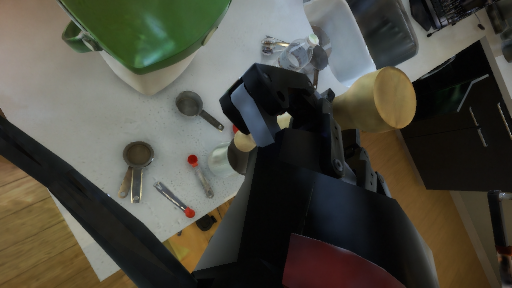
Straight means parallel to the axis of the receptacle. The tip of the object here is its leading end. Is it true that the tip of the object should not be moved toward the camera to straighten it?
No
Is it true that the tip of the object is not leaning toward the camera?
Yes
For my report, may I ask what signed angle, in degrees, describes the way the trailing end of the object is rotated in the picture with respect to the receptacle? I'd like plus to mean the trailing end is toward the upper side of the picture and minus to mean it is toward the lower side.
-3°
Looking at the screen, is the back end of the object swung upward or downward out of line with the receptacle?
downward
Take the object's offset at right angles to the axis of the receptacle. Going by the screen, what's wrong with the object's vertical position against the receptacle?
It's high
